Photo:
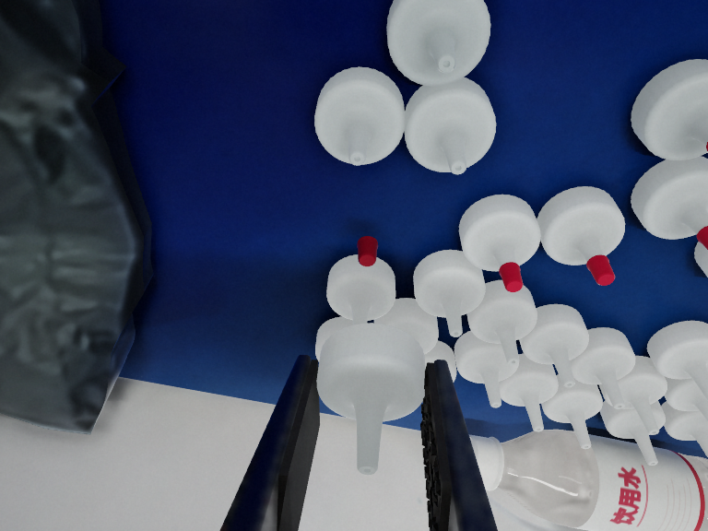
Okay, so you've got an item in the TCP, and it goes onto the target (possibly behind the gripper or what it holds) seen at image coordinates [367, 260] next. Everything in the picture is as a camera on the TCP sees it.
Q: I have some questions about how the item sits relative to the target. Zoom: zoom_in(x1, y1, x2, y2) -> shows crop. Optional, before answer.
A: zoom_in(220, 190, 520, 490)
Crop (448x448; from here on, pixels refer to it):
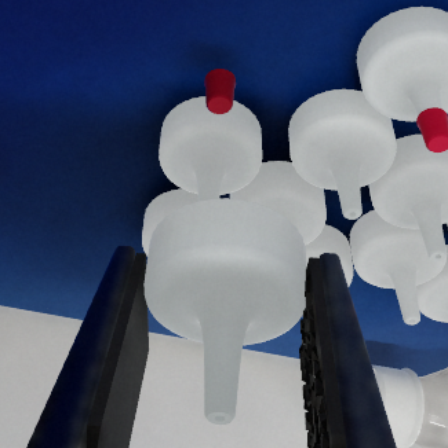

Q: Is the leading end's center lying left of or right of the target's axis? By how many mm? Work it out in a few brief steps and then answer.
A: Leading end at (227, 250), target at (219, 105)
Gap along the axis ≈ 42.3 mm
Pushed straight on, it lands at (229, 119)
Its miss has a component of 9.8 px right
Scale that way ≈ 3.95 px/mm
Offset = 9.8 / 3.95 = 2.5 mm
Final answer: 2.5 mm right

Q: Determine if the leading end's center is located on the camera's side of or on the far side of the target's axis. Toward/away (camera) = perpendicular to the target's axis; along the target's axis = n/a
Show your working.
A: Leading end at (227, 250), target at (219, 105)
Gap along the axis ≈ 42.3 mm
Pushed straight on, it lands at (229, 119)
Its miss has a component of 13.7 px away from the camera
Scale that way ≈ 2.97 px/mm
Offset = 13.7 / 2.97 = 4.6 mm
Final answer: Far side

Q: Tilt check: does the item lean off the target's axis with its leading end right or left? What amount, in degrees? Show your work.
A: Leading end at (227, 250)
30 mm back along its center line: (221, 380)
If it were straight, that would be at (225, 380)
The difference has a component of 4.2 px left
At about 5.48 px/mm, that's 4.2 / 5.48 = 0.8 mm
Its back end leans asin(0.8 / 30) = 2° that way, so its leading end points right
Final answer: 2° right
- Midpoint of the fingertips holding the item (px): (225, 304)
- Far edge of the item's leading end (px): (226, 297)
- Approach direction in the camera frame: [0.04, -0.65, 0.75]
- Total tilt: 2°
